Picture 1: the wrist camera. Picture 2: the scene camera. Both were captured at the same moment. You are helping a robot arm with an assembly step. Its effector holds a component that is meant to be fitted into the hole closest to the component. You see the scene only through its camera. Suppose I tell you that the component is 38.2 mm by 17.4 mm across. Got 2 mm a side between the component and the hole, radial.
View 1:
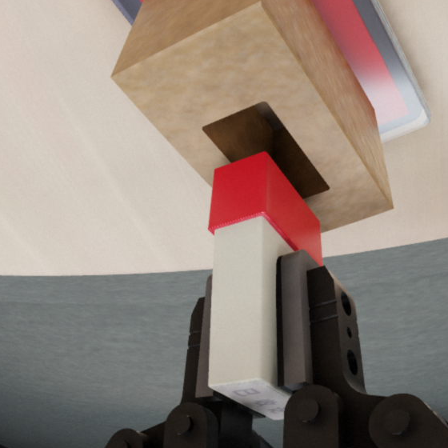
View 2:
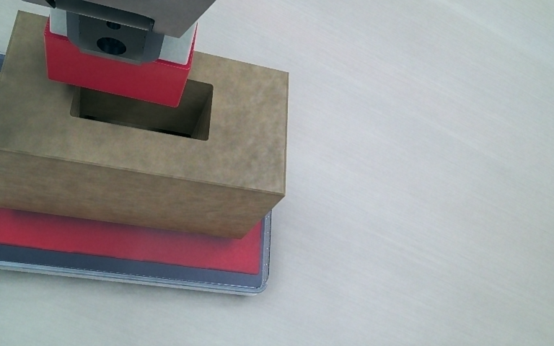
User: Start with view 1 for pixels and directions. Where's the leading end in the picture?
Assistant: (269, 197)
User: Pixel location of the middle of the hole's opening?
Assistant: (269, 160)
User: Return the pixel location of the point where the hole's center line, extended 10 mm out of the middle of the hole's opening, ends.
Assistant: (268, 185)
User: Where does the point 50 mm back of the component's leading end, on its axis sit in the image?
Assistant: (268, 348)
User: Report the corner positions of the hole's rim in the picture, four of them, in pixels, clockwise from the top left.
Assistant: (200, 127), (265, 100), (331, 189), (272, 209)
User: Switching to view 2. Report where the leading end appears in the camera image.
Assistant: (119, 70)
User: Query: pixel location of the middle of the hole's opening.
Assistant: (145, 99)
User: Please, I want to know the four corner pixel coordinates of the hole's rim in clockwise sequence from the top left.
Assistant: (81, 56), (213, 84), (208, 141), (69, 115)
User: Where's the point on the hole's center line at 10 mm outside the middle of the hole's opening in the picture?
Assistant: (149, 82)
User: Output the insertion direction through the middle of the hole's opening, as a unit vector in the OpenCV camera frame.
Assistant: [-0.33, 0.38, 0.87]
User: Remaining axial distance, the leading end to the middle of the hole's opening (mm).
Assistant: 5.8 mm
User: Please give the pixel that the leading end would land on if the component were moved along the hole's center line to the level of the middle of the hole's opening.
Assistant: (118, 80)
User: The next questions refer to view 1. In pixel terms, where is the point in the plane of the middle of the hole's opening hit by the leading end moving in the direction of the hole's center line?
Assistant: (270, 183)
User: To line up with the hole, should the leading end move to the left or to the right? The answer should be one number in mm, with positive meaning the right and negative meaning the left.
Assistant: -0.4
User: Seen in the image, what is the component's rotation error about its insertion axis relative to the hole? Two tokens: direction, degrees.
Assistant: clockwise 2
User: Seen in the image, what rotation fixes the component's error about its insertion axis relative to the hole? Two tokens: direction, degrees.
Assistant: anticlockwise 2
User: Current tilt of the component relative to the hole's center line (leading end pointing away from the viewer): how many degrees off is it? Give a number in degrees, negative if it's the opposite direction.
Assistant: 0
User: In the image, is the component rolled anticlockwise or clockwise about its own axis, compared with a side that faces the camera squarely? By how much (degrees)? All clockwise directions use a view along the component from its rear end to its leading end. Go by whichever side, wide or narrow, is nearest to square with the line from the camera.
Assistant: anticlockwise, 28°
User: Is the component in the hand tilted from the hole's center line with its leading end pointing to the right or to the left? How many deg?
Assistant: left, 1°
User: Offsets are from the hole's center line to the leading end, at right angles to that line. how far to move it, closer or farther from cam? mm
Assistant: closer, 10.4 mm
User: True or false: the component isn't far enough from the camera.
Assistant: False
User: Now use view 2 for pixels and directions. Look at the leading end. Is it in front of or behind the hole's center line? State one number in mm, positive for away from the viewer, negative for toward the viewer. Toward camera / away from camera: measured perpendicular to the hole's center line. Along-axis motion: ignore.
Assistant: 4.7
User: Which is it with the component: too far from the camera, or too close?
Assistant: Too far from the camera, 4.7 mm.
